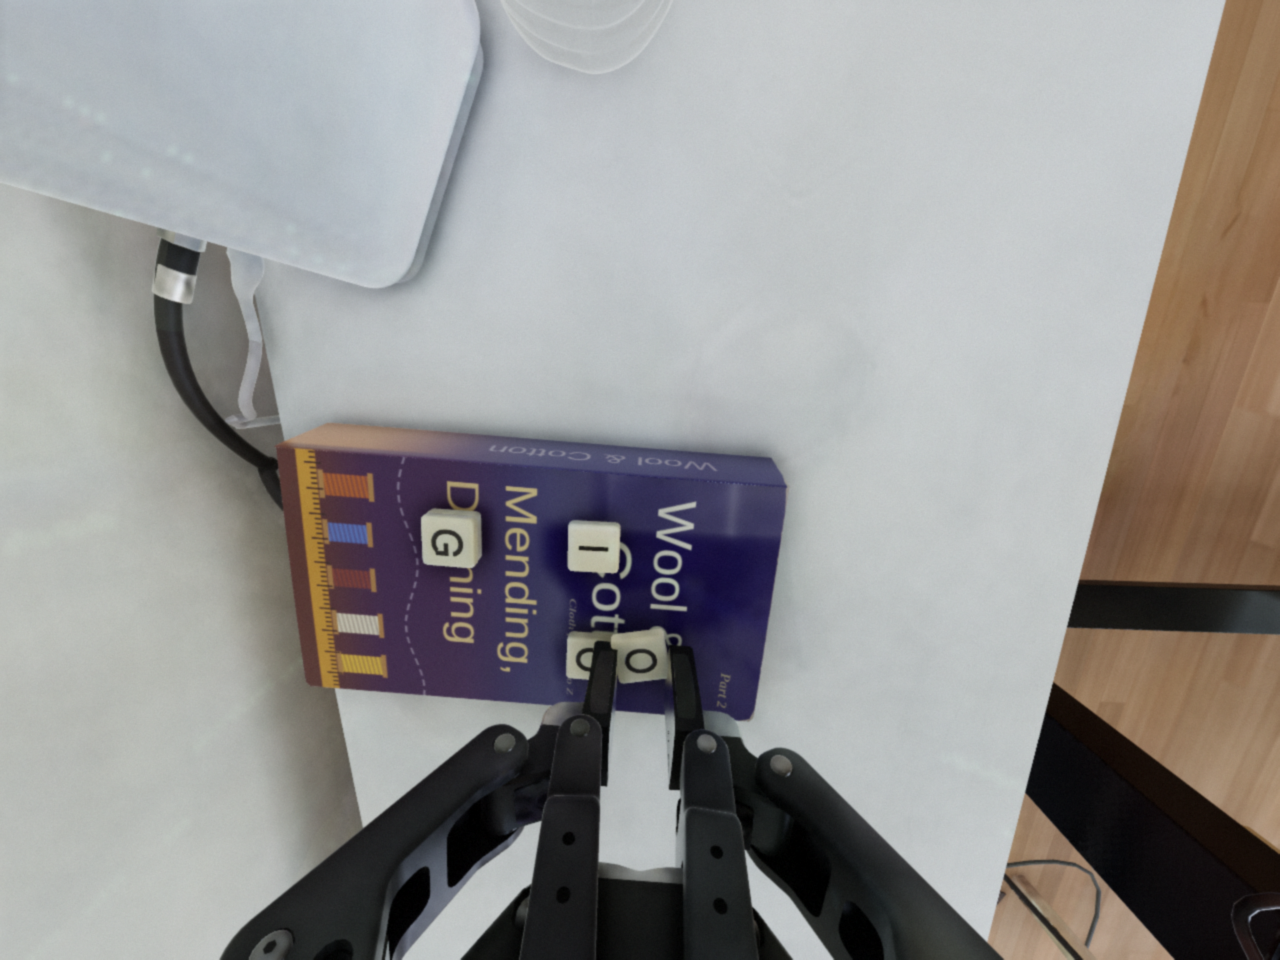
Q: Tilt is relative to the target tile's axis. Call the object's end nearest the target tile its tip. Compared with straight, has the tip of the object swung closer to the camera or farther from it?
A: closer

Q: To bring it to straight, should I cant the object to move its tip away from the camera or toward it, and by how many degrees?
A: Tip away from the camera, 4°

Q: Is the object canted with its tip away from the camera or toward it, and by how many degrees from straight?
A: Tip toward the camera, 4°

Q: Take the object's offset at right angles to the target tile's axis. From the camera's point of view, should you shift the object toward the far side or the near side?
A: The far side

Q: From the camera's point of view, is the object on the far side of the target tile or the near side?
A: The near side

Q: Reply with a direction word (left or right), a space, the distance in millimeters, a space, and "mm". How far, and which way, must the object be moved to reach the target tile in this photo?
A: left 18.9 mm

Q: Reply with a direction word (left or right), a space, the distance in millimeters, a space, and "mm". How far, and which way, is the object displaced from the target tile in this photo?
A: right 18.9 mm

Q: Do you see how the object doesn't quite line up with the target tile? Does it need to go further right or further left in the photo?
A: It needs to go further left.

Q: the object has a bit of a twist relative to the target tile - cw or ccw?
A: ccw

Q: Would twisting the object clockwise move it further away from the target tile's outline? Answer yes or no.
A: No

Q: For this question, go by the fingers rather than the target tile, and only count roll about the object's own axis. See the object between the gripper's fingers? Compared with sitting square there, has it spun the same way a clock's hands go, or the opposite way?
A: It has spun the opposite way to a clock's hands, by 14°.
